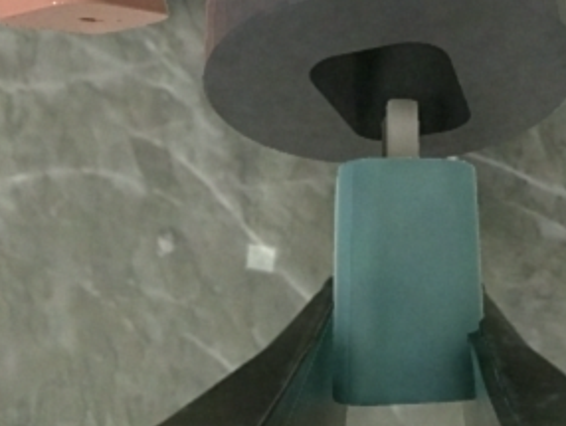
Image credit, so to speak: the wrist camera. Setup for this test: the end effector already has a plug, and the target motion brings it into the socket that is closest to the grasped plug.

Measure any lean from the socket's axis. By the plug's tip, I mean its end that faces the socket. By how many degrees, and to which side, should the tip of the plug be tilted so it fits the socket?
3° to the left

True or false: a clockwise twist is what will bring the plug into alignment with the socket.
False

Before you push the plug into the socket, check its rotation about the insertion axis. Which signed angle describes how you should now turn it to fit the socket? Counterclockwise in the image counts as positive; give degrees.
+22°

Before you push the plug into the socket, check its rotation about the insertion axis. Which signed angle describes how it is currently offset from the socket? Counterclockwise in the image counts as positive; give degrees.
-22°

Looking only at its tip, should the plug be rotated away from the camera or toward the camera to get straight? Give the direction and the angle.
Away from the camera, 8°

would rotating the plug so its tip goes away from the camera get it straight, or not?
yes

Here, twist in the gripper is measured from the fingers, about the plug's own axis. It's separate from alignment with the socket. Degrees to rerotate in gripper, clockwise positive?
-8°
